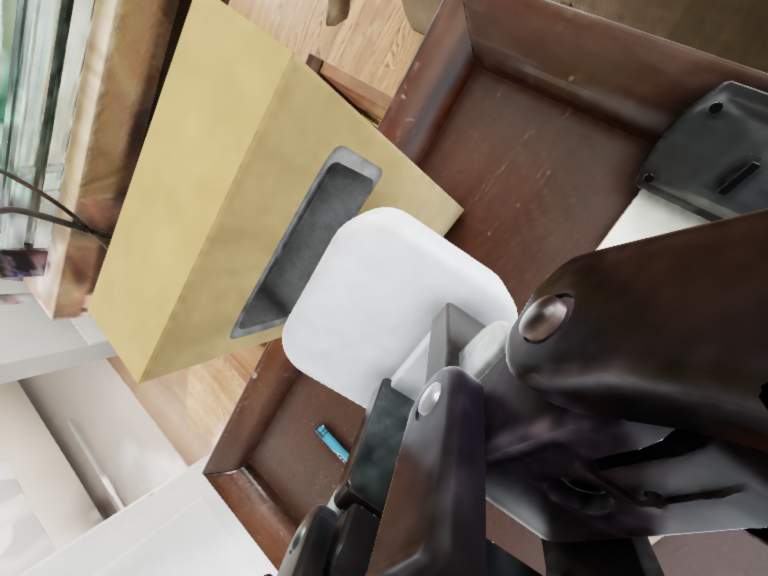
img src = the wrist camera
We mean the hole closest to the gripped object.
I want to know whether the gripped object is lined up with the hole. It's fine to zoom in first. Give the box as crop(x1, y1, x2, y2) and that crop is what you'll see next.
crop(120, 30, 540, 450)
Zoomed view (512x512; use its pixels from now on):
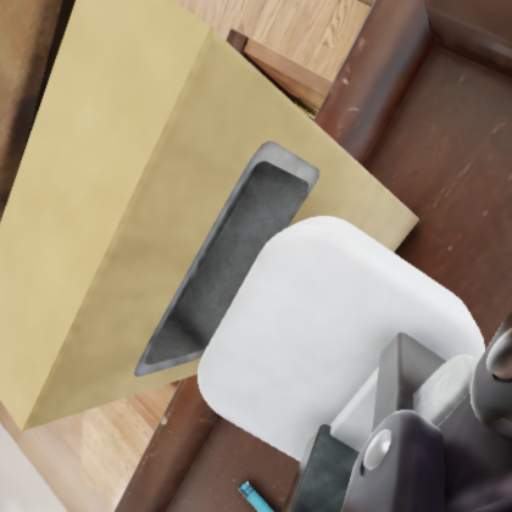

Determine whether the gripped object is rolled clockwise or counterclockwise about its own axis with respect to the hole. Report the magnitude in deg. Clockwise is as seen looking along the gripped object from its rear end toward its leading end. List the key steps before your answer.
Across its leading end, its midline runs from (207, 356) to (283, 223)
Matched to the hole, that would run from (205, 357) to (284, 223)
So it's rolled about 2° counterclockwise
Answer: counterclockwise, 2°

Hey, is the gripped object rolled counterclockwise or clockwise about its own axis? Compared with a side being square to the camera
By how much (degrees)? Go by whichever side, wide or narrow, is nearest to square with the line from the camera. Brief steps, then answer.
Across its leading end, its midline runs from (207, 356) to (283, 223)
Square to the camera, that would run from (193, 366) to (289, 227)
So it's rolled about 26° counterclockwise
Answer: counterclockwise, 26°

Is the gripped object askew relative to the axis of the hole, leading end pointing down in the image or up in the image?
down

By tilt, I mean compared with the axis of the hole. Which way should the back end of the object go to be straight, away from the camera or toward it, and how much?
Toward the camera, 16 degrees.

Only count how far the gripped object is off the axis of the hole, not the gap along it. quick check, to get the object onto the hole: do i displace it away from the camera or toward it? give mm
away from the camera, 3.7 mm

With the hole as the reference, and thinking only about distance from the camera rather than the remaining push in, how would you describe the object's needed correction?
Further from the camera

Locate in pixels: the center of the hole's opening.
(225, 275)

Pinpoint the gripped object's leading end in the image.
(242, 295)

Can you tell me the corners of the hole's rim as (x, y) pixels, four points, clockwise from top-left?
(258, 155), (311, 184), (203, 351), (136, 368)

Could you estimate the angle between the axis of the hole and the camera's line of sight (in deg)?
60°

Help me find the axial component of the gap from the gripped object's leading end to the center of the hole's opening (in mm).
9.9 mm

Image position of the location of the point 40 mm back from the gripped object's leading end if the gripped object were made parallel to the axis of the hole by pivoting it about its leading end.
(354, 405)

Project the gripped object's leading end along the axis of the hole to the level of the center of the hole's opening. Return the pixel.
(218, 271)

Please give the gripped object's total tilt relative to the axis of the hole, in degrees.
20°
